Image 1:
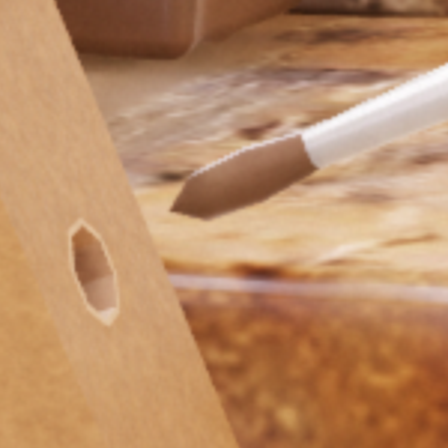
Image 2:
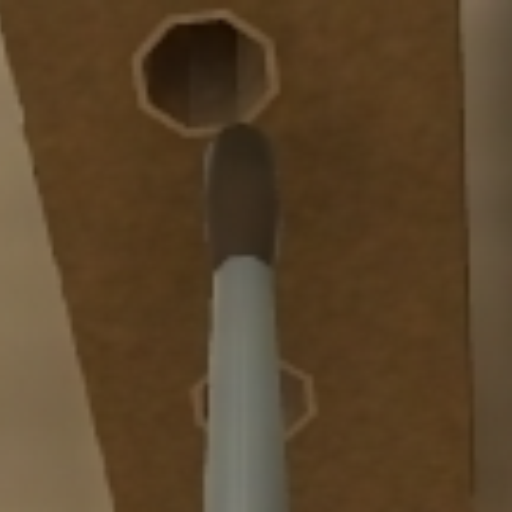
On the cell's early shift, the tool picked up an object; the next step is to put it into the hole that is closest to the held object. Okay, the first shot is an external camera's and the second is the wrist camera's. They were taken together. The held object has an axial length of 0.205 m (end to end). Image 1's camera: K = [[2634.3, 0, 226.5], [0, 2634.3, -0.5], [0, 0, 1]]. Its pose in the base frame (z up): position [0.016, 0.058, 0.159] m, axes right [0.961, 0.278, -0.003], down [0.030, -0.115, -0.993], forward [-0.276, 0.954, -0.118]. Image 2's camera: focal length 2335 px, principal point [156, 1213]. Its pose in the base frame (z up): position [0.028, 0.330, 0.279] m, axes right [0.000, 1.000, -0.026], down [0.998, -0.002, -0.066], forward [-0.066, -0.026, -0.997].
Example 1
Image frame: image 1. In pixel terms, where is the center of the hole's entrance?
[94, 271]
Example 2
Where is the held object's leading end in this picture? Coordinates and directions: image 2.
[240, 122]
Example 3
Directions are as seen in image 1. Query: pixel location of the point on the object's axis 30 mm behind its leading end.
[410, 108]
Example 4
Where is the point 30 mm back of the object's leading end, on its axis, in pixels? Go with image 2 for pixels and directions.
[245, 392]
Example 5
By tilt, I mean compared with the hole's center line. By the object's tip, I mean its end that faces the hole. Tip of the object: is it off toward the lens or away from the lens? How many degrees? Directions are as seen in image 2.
Away from the lens, 4.3°
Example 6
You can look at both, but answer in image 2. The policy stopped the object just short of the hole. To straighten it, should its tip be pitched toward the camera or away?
Its tip should be pitched toward the camera.
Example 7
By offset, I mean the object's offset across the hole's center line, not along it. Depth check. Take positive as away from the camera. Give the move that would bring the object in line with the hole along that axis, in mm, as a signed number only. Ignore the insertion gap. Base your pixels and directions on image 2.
+3.5
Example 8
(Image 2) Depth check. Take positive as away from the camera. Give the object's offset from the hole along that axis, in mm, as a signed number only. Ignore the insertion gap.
-3.5
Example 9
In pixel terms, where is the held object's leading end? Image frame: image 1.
[168, 211]
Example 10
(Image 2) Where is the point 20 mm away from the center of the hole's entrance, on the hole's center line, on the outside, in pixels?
[205, 256]
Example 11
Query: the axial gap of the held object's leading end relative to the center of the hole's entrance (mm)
9.6 mm
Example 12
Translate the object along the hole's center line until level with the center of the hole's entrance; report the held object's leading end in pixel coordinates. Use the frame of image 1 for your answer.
[91, 236]
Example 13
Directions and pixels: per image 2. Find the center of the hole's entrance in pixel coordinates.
[205, 75]
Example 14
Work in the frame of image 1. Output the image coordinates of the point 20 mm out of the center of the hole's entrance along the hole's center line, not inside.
[257, 218]
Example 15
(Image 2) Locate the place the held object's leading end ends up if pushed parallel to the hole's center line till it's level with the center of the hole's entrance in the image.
[239, 37]
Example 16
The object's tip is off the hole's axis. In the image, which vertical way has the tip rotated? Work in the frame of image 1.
Down
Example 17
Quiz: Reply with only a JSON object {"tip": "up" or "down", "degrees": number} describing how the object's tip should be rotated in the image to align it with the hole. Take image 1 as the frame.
{"tip": "up", "degrees": 4.3}
